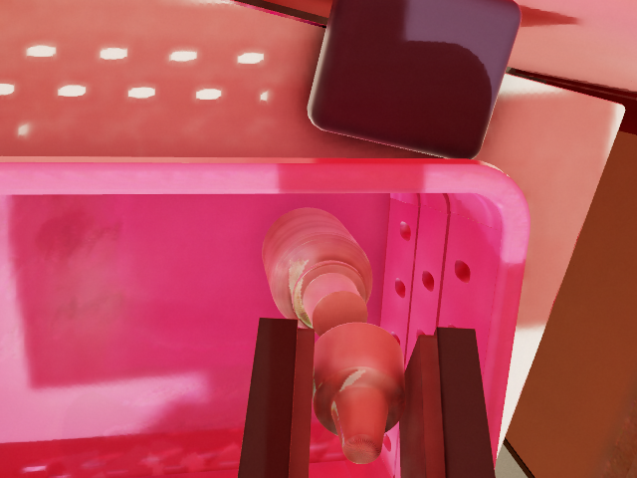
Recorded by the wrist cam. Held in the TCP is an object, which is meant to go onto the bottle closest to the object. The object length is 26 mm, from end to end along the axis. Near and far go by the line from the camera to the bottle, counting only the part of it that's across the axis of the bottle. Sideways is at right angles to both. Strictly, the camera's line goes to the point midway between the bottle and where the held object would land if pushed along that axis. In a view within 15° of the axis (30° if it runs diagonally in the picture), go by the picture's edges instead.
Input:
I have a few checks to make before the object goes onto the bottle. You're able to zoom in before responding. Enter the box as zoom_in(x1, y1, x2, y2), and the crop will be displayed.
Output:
zoom_in(200, 208, 470, 478)
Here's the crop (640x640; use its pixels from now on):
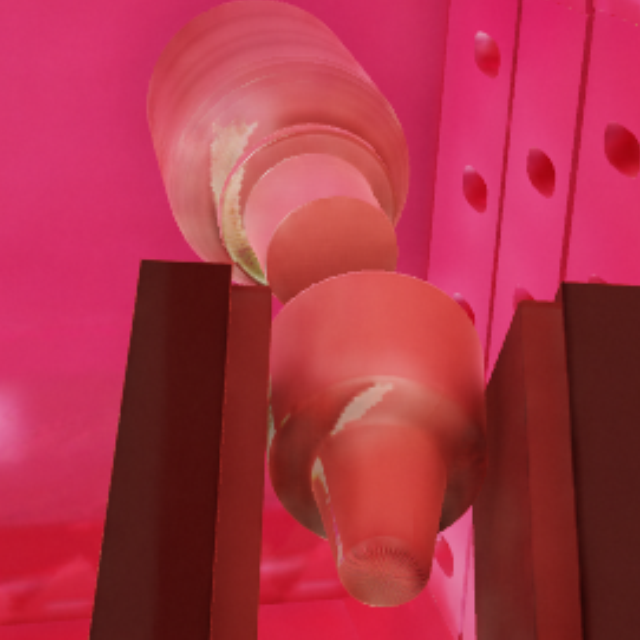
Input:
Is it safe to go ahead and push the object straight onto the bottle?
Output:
No. Tilt the object's tail end 14 degrees right and 3 degrees towards the camera, pivoting on its leading end. Shift the object 0.9 mm right and 1.9 mm towards the camera. Then guide it straight on.
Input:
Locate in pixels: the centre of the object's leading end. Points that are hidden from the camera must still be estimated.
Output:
(371, 359)
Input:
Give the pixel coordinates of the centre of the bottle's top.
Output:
(332, 259)
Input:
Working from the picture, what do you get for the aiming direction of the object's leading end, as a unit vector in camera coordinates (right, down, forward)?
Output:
[0.01, -0.45, 0.89]
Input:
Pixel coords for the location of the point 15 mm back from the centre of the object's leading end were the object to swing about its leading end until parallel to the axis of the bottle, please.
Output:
(417, 453)
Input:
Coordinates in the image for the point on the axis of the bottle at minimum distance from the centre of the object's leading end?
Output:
(372, 337)
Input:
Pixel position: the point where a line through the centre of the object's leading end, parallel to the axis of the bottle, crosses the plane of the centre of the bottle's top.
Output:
(331, 279)
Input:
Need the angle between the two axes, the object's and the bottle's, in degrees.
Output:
14
